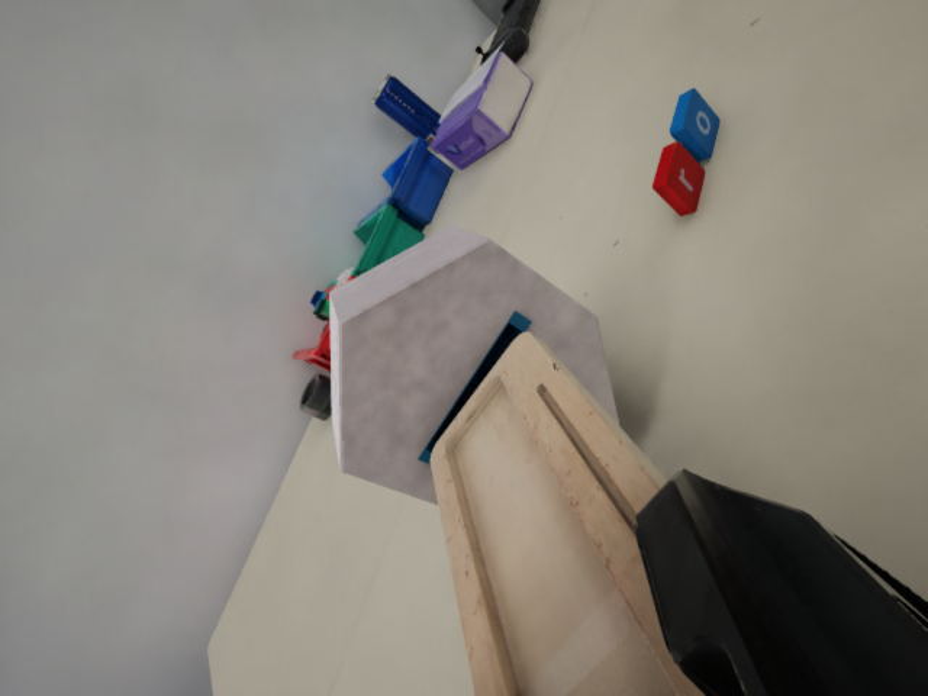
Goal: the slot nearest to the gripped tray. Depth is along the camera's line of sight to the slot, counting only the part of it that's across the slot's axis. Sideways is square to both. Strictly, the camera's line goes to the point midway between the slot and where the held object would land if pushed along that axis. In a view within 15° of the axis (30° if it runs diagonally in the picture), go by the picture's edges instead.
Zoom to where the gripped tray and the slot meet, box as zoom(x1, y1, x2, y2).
zoom(240, 146, 790, 696)
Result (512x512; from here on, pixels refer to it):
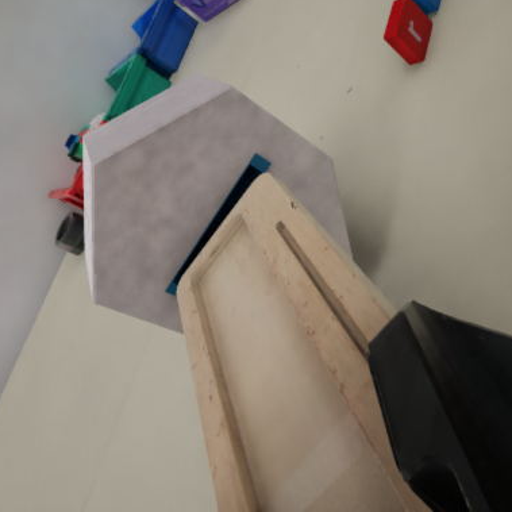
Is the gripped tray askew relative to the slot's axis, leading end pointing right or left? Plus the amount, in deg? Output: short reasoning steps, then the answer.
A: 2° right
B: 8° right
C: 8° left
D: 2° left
Leading end at (224, 233)
50 mm back along its center line: (260, 313)
If it were straight, that would be at (283, 303)
The difference has a component of 24.0 px left
At about 3.28 px/mm, that's 24.0 / 3.28 = 7.3 mm
Its tail end leans asin(7.3 / 50) = 8° that way, so its leading end points right
So: B
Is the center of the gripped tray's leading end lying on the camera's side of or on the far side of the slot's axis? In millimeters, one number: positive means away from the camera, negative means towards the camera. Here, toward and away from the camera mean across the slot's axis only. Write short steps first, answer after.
Leading end at (224, 233), slot at (217, 228)
Gap along the axis ≈ 15.7 mm
Pushed straight in, it lands at (211, 217)
Its miss has a component of 11.8 px towards the camera
Scale that way ≈ 1.91 px/mm
Offset = 11.8 / 1.91 = 6.2 mm
So: -6.2
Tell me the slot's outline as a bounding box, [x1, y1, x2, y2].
[172, 164, 263, 288]
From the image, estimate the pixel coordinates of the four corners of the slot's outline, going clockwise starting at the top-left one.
(249, 164), (263, 172), (187, 288), (172, 282)
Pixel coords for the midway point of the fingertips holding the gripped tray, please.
(307, 428)
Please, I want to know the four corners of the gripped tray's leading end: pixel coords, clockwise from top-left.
(259, 172), (274, 182), (192, 288), (178, 281)
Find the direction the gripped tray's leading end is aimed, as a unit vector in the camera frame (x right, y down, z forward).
[-0.18, -0.40, 0.90]
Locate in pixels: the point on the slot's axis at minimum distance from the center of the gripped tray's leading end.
(230, 244)
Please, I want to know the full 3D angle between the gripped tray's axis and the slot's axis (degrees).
9°
